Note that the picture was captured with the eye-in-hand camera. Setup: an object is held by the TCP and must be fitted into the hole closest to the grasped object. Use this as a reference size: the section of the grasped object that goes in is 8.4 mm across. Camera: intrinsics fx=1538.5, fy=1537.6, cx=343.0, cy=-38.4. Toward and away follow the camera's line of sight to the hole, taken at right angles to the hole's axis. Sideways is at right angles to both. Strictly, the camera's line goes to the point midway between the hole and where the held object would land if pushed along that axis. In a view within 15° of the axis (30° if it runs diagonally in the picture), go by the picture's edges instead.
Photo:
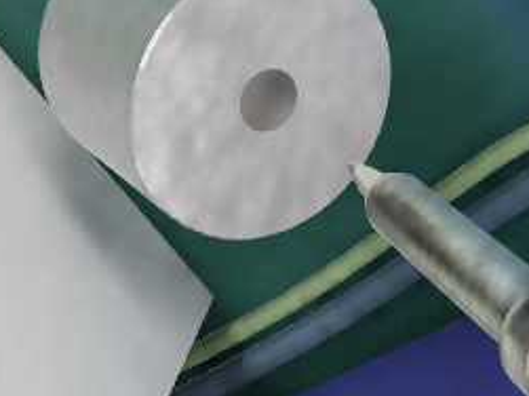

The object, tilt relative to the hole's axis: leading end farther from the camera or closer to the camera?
Farther
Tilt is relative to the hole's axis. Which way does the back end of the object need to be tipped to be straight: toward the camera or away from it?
The back end needs to be tipped away from the camera.
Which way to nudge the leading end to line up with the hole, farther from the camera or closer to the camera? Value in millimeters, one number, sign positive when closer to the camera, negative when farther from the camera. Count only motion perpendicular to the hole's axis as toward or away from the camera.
-0.5
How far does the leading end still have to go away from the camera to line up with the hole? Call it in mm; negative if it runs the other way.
0.5
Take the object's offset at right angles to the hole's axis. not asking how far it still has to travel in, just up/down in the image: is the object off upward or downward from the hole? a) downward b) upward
a
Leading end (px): (349, 164)
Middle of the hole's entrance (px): (268, 100)
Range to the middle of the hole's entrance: 23.7 cm
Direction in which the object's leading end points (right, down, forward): [-0.36, -0.18, 0.92]
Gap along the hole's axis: 25.6 mm
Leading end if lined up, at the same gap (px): (358, 153)
